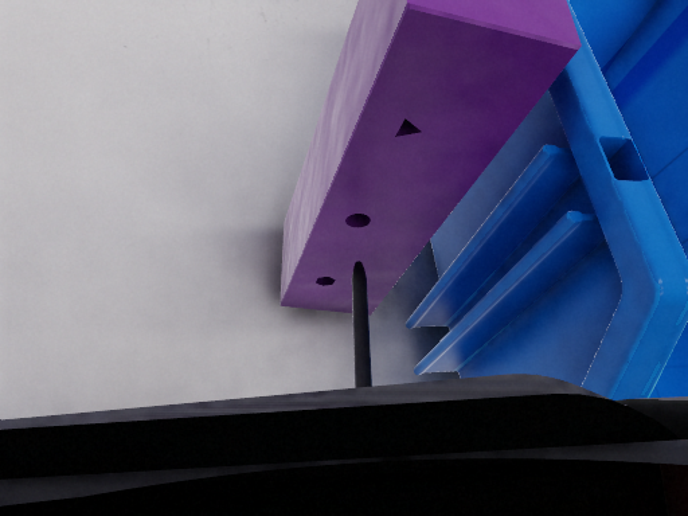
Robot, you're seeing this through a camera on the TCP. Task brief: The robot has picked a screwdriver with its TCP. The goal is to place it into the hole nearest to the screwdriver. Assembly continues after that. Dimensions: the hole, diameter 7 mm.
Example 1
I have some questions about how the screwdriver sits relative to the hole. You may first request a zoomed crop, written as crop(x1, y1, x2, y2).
crop(260, 180, 450, 370)
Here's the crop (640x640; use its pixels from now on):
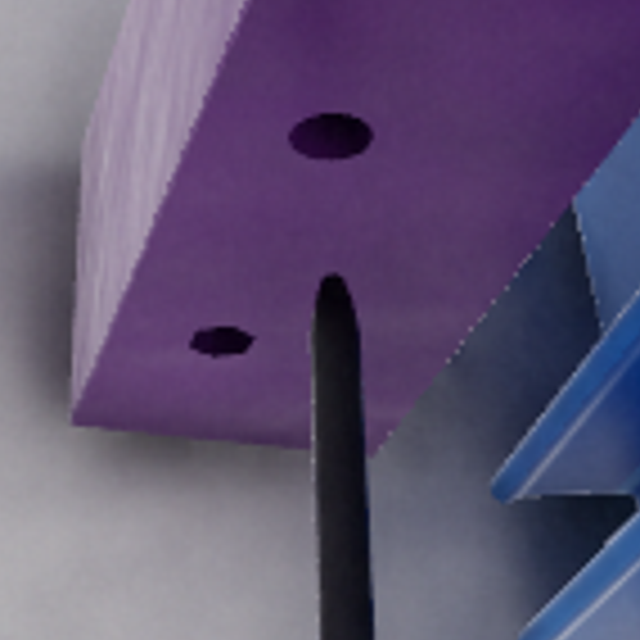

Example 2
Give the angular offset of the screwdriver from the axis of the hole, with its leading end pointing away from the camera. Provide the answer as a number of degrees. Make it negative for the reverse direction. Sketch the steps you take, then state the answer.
If it were straight, the screwdriver would be seen about 61° from end-on
It's seen about 52° from end-on
Its back end leans 61 - 52 = 9° towards the camera, so its leading end points away from the camera
=> +9

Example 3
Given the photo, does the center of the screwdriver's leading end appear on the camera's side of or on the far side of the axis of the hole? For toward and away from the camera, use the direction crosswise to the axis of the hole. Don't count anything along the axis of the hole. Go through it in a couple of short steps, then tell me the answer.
Leading end at (332,277), hole at (331,137)
Gap along the axis ≈ 9.4 mm
Pushed straight in, it lands at (329,180)
Its miss has a component of 43.2 px away from the camera
Scale that way ≈ 6.48 px/mm
Offset = 43.2 / 6.48 = 6.7 mm
=> Far side

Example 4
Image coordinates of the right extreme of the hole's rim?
(373,136)

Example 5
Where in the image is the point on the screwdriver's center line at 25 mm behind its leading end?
(343,542)

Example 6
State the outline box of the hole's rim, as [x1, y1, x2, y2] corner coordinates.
[289, 113, 373, 160]

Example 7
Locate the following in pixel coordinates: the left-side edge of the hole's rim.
(288,138)

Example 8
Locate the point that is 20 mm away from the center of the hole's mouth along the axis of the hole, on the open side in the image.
(337,354)

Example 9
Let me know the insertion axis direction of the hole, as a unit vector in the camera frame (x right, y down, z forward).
[-0.01, -0.87, 0.50]

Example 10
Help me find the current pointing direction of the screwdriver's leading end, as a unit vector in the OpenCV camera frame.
[-0.02, -0.79, 0.62]

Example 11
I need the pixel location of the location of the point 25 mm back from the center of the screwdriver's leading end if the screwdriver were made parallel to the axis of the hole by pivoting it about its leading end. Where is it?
(341,563)
